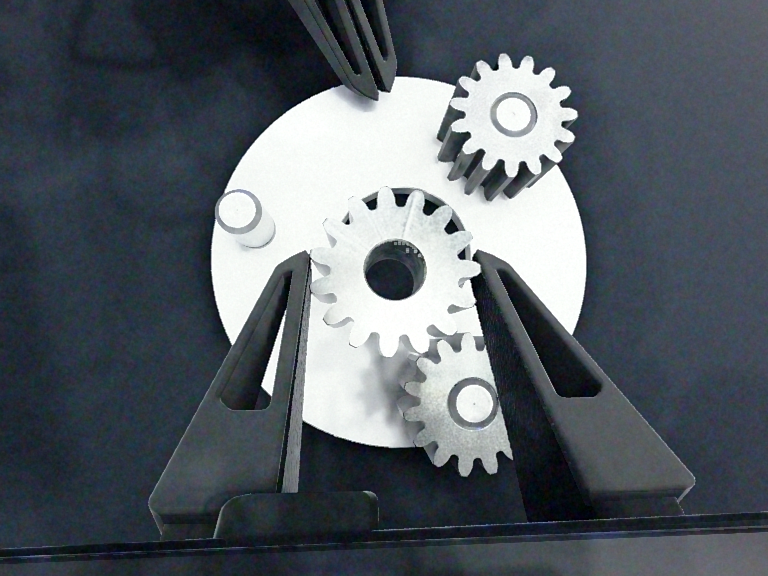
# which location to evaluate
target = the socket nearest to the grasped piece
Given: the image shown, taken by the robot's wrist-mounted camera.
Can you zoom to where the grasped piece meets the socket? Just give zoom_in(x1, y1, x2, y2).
zoom_in(230, 100, 620, 490)
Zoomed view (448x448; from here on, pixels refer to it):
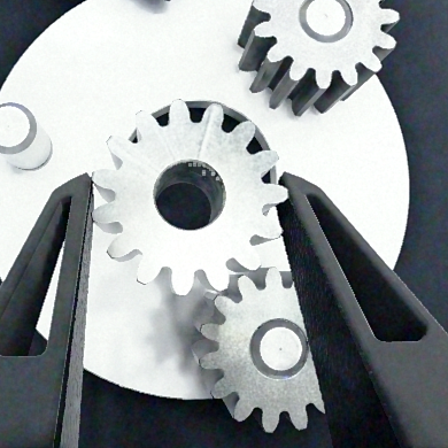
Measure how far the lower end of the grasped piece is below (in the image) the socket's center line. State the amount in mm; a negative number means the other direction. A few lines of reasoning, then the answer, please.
Lower end at [182, 210], socket at [198, 176]
Gap along the axis ≈ 26.5 mm
Pushed straight in, it lands at [177, 221]
Its miss has a component of 44.6 px toward the bottom of the picture
Scale that way ≈ 3.15 px/mm
Offset = 44.6 / 3.15 = 14.2 mm
Answer: 14.2
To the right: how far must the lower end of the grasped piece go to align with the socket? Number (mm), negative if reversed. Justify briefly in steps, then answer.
Lower end at [182, 210], socket at [198, 176]
Gap along the axis ≈ 26.5 mm
Pushed straight in, it lands at [177, 221]
Its miss has a component of 21.0 px to the left
Scale that way ≈ 3.17 px/mm
Offset = 21.0 / 3.17 = 6.6 mm
Answer: 6.6
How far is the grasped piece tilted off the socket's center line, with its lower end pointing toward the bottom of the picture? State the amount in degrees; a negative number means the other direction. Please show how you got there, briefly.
Lower end at [182, 210]
20 mm back along its center line: [187, 199]
If it were straight, that would be at [188, 200]
The difference has a component of 0.9 px toward the top of the picture
At about 4.44 px/mm, that's 0.9 / 4.44 = 0.2 mm
Its tail end leans asin(0.2 / 20) = 1° that way, so its lower end points toward the bottom of the picture
Answer: 1
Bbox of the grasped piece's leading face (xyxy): [102, 132, 262, 291]
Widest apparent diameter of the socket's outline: 158 px
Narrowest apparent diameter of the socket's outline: 154 px
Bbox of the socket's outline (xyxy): [119, 99, 276, 254]
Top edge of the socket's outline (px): [197, 99]
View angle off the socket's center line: 12 deg
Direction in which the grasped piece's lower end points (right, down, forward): [-0.05, 0.12, 0.99]
